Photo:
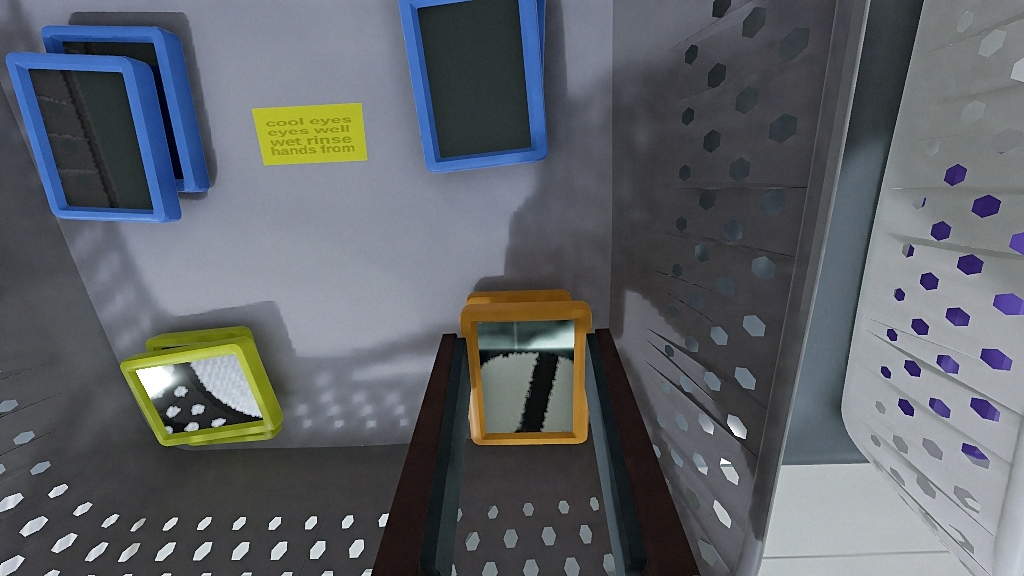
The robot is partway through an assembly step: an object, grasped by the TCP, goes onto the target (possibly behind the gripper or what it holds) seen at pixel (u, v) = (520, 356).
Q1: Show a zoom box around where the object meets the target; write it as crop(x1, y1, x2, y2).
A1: crop(460, 200, 720, 460)
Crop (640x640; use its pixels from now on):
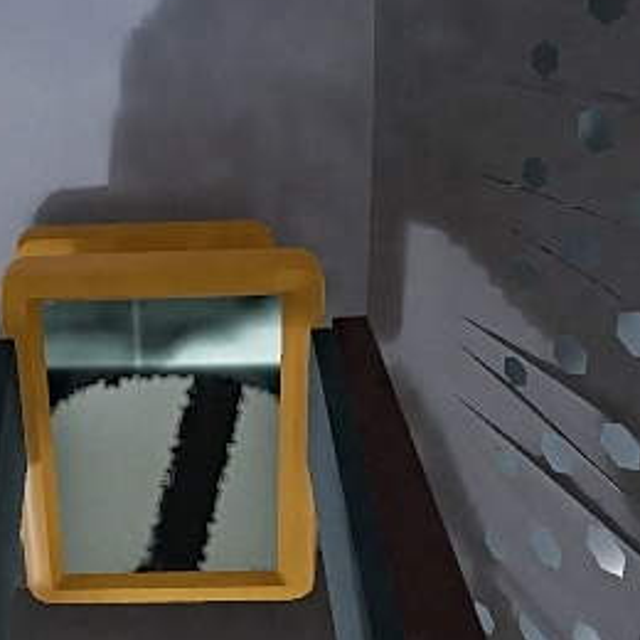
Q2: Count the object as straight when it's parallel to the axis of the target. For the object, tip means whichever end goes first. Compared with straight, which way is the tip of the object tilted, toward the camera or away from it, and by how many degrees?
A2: Toward the camera, 4°
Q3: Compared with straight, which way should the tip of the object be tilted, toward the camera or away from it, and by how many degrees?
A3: Away from the camera, 4°
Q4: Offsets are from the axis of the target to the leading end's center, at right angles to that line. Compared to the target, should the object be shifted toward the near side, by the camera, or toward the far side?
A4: Toward the far side, 5 mm.
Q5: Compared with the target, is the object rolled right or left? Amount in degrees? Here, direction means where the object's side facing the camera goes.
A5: 0°
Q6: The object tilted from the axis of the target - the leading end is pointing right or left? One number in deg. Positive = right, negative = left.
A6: +1
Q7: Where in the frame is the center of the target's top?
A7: (148, 386)
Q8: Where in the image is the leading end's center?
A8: (165, 420)
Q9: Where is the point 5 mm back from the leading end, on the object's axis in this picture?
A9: (165, 440)
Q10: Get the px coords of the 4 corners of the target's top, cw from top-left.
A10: (12, 238), (276, 230), (273, 520), (33, 526)
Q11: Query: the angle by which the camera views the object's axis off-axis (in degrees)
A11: 33
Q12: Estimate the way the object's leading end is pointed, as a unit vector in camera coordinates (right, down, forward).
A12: [0.03, -0.34, 0.94]
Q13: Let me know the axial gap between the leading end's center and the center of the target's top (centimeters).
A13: 2.1
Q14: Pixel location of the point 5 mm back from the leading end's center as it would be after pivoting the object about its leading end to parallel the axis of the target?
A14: (166, 438)
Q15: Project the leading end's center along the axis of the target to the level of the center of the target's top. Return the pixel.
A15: (161, 357)
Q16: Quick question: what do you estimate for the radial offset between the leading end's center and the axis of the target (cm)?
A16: 0.6
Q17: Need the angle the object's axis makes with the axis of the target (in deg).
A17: 4
